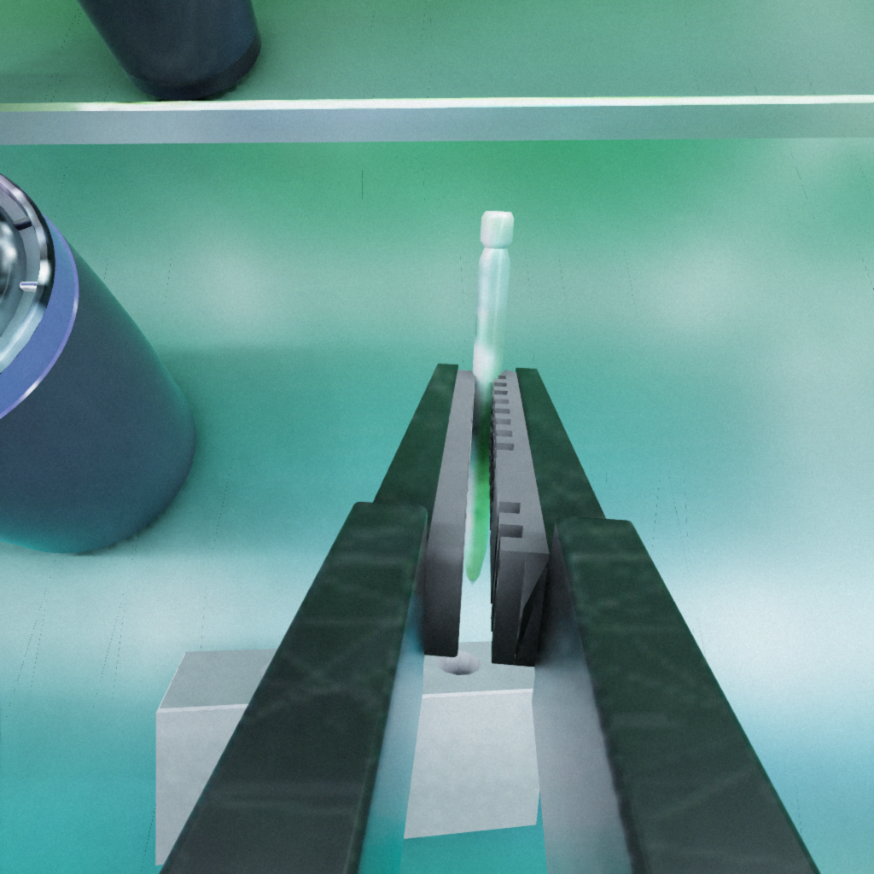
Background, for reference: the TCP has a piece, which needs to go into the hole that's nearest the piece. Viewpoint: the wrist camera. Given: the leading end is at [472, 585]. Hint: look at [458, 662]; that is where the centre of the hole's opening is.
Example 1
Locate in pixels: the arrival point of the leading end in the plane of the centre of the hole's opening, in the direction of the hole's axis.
[465, 663]
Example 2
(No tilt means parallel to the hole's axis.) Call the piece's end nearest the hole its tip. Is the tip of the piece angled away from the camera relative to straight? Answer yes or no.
yes
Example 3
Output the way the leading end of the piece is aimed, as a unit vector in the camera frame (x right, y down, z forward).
[-0.03, 0.90, 0.43]
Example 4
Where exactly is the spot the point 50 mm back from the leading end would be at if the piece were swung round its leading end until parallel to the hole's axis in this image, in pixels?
[492, 334]
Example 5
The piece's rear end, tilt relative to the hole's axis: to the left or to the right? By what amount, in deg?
Left, 1°
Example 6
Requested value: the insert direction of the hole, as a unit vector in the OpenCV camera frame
[-0.07, 0.99, 0.13]
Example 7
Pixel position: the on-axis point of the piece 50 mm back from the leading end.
[488, 343]
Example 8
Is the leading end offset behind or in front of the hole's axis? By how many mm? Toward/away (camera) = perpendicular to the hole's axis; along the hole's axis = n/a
In front, 0.2 mm
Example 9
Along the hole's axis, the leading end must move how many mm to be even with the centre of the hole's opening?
16.9 mm
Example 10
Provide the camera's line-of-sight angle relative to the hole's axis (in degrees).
61°
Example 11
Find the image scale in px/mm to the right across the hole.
4.9
